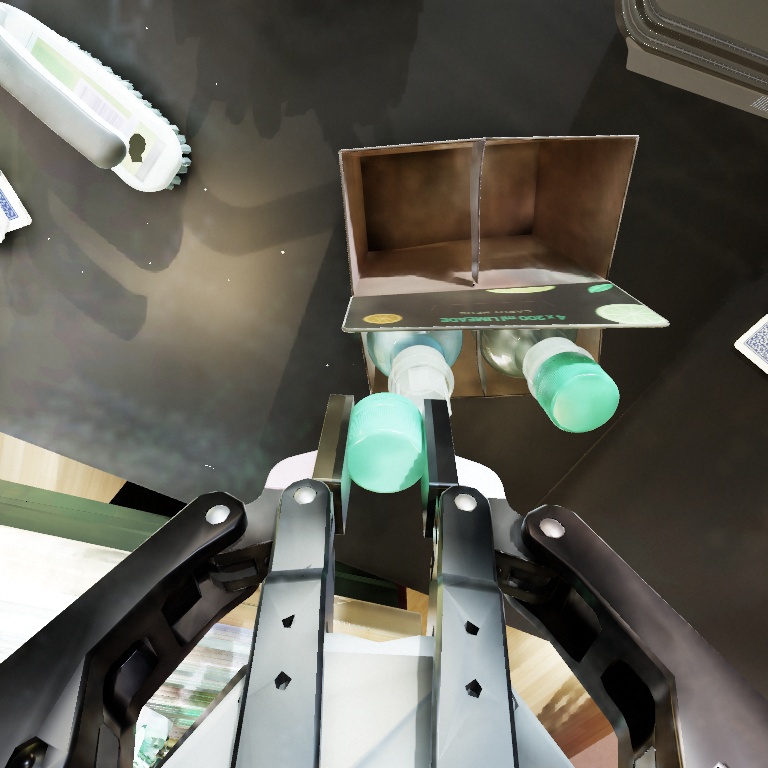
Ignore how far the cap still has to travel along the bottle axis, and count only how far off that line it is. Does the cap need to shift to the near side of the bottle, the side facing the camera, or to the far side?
far

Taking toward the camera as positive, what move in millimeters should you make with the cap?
-4 mm

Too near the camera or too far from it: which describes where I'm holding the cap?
Too near the camera.

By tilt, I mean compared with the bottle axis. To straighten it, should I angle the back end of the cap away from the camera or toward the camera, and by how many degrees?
Toward the camera, 4 degrees

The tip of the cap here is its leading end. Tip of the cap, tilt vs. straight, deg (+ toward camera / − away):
4°

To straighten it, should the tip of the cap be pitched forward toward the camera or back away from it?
The tip should be pitched back away from the camera.

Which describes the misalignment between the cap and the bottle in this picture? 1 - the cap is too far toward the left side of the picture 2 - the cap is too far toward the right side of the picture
1
